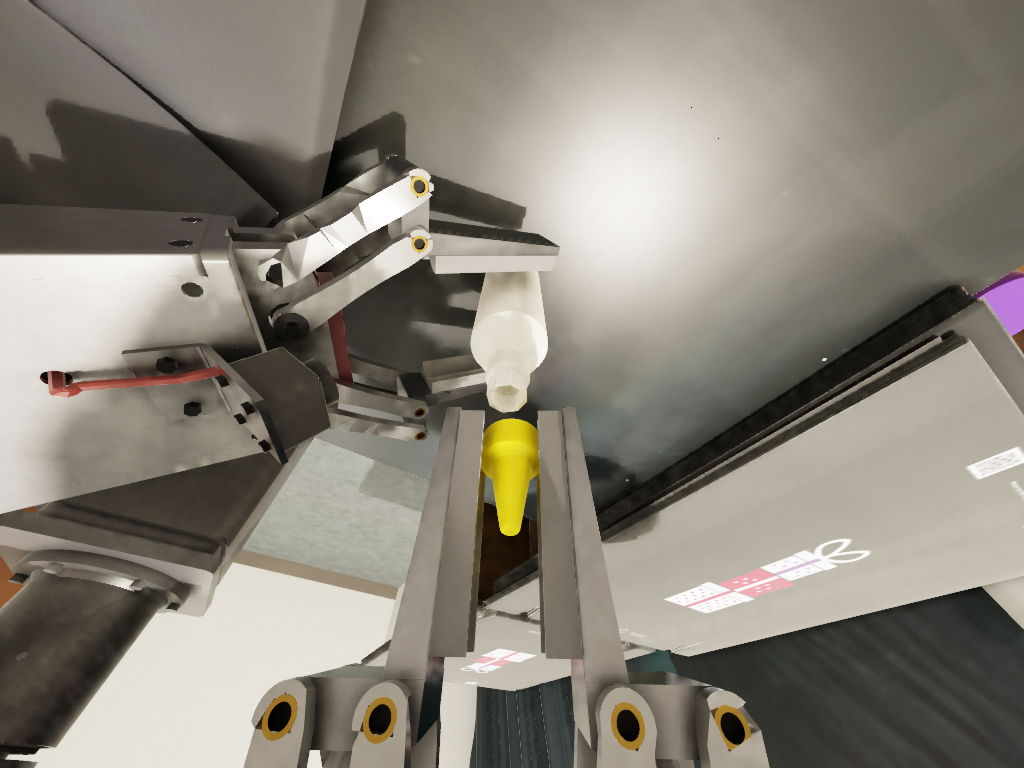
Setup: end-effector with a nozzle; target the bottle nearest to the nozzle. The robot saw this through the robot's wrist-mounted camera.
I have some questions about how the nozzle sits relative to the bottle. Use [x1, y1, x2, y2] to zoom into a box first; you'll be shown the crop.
[380, 330, 630, 580]
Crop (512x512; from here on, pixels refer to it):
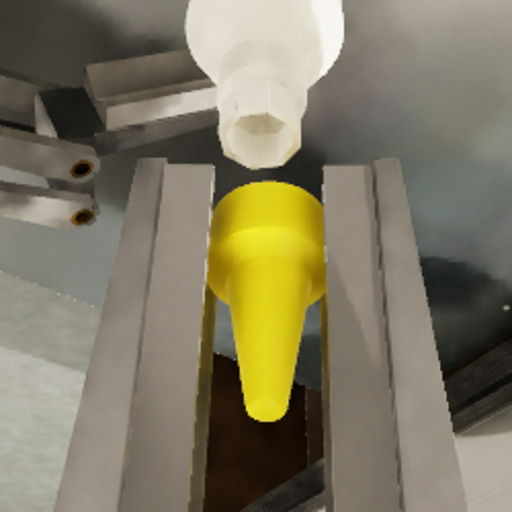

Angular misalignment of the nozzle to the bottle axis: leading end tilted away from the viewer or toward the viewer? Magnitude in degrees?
Away, 4 degrees

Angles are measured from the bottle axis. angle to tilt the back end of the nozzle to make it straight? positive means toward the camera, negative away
-4°

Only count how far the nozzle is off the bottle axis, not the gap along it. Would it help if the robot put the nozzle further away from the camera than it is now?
No

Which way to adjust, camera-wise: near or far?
Near.

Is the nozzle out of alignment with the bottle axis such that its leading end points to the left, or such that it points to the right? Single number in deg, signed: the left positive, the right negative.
0

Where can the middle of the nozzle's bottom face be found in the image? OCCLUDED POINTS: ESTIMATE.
(269, 224)

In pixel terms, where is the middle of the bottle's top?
(259, 139)

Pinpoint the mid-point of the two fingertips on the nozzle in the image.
(268, 202)

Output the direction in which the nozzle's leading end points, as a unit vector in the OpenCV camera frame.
[0.01, -0.56, 0.83]

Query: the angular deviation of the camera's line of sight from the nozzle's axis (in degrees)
44 degrees

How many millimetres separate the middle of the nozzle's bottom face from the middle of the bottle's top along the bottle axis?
16.1 mm

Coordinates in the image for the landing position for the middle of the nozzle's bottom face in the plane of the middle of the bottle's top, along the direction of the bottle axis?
(270, 159)

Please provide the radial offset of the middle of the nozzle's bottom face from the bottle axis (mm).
5.4 mm
